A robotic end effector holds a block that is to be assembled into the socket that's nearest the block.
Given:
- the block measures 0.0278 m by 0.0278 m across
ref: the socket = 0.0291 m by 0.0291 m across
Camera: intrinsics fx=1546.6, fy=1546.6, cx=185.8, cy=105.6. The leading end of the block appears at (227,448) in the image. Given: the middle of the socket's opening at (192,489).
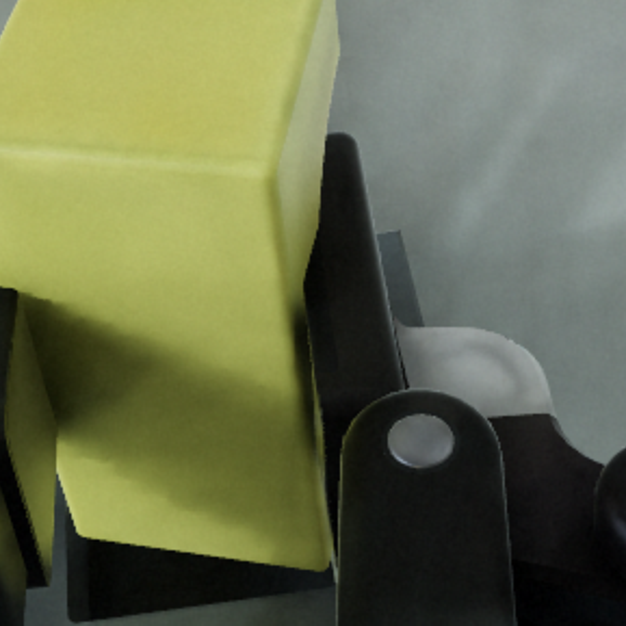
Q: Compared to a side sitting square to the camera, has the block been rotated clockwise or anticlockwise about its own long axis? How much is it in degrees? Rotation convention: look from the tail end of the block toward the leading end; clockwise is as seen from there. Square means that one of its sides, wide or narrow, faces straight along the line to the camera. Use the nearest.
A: Clockwise, 22°
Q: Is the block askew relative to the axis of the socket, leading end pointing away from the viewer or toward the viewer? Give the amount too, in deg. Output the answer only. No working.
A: Away, 1°
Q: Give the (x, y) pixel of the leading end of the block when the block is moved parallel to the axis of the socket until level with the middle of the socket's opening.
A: (231,467)
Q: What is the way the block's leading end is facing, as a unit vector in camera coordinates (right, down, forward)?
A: [0.13, 0.73, 0.67]
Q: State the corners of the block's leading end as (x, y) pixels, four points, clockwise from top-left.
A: (141,338), (369,363), (328,576), (76,539)
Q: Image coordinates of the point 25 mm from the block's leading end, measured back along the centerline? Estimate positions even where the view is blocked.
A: (199,306)
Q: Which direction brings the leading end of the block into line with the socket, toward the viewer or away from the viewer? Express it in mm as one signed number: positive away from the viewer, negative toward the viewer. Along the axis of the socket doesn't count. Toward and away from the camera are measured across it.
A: -1.8
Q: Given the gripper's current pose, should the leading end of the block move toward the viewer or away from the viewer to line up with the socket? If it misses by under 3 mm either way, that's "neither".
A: neither
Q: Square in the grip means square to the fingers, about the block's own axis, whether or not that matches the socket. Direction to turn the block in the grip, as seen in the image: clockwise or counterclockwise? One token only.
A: counterclockwise
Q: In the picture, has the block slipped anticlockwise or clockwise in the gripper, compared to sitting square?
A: clockwise
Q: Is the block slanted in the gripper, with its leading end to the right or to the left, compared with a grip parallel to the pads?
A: Right
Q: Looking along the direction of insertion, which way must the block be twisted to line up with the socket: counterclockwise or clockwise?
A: counterclockwise
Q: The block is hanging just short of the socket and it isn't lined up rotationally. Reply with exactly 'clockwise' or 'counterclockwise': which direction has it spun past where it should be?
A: clockwise
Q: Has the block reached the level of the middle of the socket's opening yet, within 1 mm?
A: No
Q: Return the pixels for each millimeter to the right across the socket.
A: 8.9
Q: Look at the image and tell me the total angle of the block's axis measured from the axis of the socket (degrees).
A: 1°
